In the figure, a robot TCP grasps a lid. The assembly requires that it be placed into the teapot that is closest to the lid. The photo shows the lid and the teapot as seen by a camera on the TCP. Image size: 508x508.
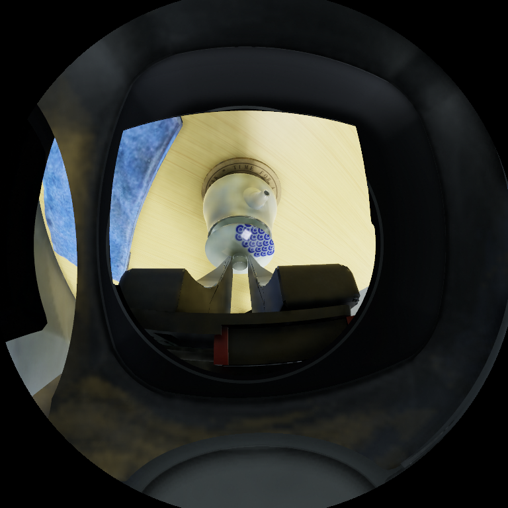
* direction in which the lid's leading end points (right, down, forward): [-0.05, -0.72, 0.69]
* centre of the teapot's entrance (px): [239, 240]
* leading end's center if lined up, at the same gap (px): [239, 243]
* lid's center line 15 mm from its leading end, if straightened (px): [239, 256]
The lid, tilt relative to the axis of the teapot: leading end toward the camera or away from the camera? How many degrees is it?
6° away
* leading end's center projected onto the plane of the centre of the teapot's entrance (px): [239, 240]
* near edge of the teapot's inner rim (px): [239, 217]
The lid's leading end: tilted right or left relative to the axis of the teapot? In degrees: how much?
1° right
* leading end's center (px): [239, 243]
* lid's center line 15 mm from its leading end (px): [239, 255]
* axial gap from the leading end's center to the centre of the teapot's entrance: 3.8 mm
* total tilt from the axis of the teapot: 6°
